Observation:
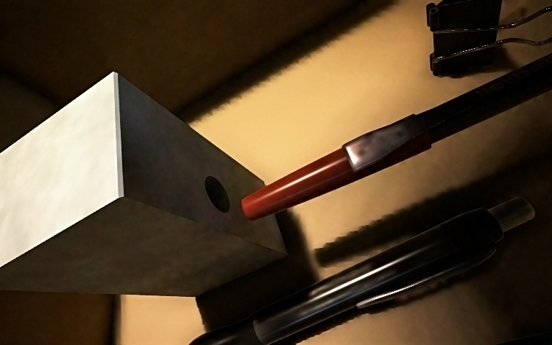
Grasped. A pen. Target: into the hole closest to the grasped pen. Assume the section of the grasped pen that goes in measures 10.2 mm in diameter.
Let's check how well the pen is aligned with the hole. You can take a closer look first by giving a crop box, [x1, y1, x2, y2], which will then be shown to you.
[180, 120, 340, 280]
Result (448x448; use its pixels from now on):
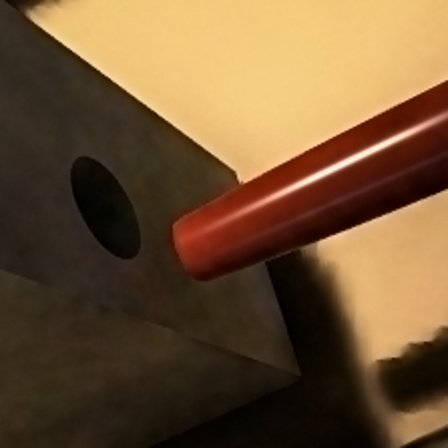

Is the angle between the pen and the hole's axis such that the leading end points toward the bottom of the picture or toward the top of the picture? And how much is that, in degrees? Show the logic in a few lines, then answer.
Leading end at [188, 253]
30 mm back along its center line: [436, 140]
If it were straight, that would be at [431, 130]
The difference has a component of 11.3 px toward the bottom of the picture
At about 9.63 px/mm, that's 11.3 / 9.63 = 1.2 mm
Its tail end leans asin(1.2 / 30) = 2° that way, so its leading end points toward the top of the picture
Final answer: 2 degrees up

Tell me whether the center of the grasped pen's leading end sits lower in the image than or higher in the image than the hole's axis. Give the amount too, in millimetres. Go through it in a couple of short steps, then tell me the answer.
Leading end at [188, 253], hole at [107, 207]
Gap along the axis ≈ 6.0 mm
Pushed straight in, it lands at [143, 275]
Its miss has a component of 77.5 px toward the bottom of the picture
Scale that way ≈ 8.83 px/mm
Offset = 77.5 / 8.83 = 8.8 mm
Final answer: 8.8 mm lower

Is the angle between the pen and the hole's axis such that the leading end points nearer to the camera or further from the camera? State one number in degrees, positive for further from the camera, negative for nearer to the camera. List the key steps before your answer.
If it were straight, the pen would be seen about 68° from end-on
It's seen about 70° from end-on
Its tail end leans 70 - 68 = 2° further from the camera, so its leading end points nearer to the camera
Final answer: -2

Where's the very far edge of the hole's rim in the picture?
[128, 198]

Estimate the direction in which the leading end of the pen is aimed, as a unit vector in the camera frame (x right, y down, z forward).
[-0.88, 0.42, 0.21]

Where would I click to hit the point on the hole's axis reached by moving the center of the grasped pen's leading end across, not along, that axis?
[151, 183]

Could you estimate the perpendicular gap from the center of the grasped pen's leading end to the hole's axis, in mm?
8.8
